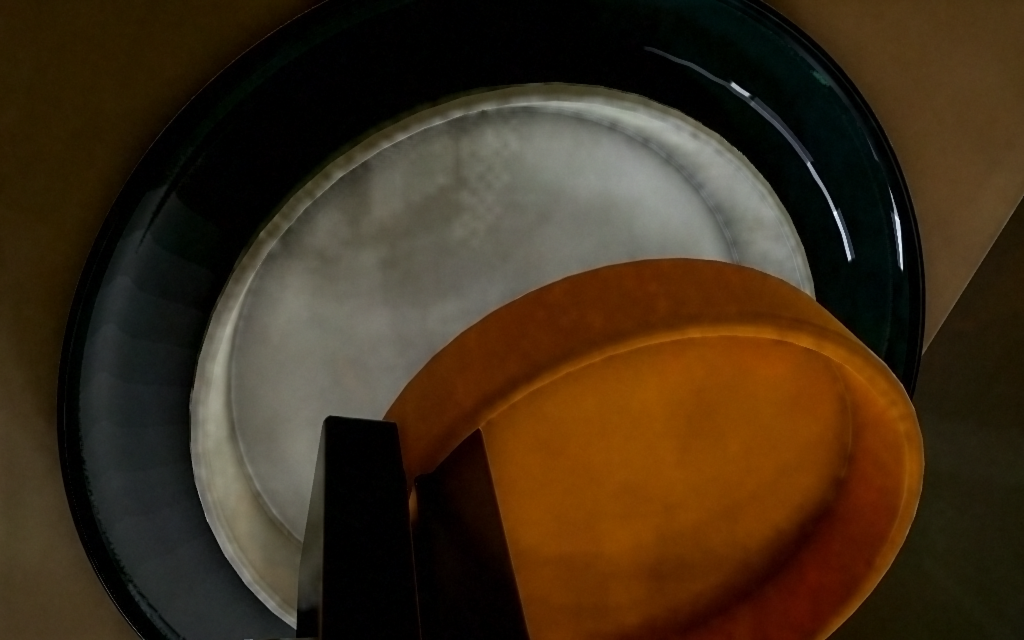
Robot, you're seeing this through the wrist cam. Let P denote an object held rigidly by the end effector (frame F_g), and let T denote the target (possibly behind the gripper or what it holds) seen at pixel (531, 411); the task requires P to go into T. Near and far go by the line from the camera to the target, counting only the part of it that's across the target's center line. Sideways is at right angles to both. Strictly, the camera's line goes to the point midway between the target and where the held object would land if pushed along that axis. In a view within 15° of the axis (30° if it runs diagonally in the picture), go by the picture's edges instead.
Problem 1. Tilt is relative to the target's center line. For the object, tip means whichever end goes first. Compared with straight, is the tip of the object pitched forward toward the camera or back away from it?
The tip is pitched forward toward the camera.

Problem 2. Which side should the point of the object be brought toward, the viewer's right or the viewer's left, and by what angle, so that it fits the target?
The viewer's left, 7.7°

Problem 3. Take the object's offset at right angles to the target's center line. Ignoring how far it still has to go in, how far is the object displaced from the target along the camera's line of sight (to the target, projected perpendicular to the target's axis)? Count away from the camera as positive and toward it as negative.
-9.9 mm

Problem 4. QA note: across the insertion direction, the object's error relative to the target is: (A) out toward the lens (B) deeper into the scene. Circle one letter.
A
